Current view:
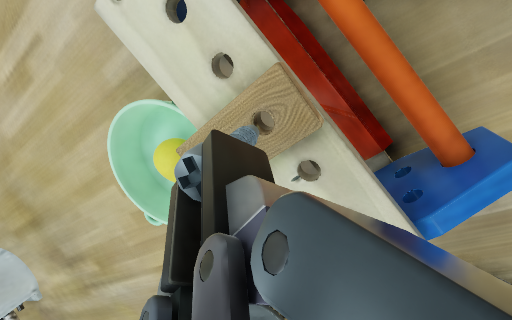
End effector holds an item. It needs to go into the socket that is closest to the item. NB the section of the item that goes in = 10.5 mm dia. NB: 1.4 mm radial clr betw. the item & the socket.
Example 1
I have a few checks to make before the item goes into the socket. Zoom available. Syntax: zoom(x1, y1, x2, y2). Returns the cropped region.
zoom(220, 80, 320, 180)
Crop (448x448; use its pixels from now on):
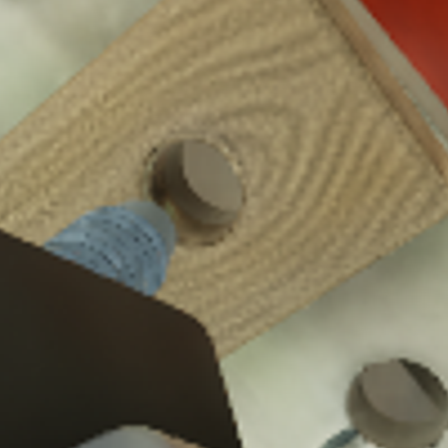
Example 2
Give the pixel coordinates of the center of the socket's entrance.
(189, 194)
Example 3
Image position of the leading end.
(142, 234)
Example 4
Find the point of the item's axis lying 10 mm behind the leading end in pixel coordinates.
(110, 262)
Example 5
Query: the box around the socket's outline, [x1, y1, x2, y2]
[139, 141, 240, 245]
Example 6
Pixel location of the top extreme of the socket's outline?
(190, 141)
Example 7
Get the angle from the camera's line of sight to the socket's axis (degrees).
23
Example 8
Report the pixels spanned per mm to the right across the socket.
7.7
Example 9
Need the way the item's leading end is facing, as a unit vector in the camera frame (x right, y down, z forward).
[0.32, -0.38, 0.87]
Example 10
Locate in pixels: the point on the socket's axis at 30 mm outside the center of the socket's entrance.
(98, 268)
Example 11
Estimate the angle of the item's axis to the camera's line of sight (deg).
26
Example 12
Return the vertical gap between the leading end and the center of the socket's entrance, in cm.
1.74
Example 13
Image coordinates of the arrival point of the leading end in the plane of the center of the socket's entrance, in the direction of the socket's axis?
(190, 194)
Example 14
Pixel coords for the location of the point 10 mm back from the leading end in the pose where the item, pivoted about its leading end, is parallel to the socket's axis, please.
(109, 262)
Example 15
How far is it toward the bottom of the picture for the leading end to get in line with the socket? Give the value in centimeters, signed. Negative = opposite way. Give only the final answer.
-0.01
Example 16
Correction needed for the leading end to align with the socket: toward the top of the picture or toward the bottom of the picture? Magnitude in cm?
0.01 cm up
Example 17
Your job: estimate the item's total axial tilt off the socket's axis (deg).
1
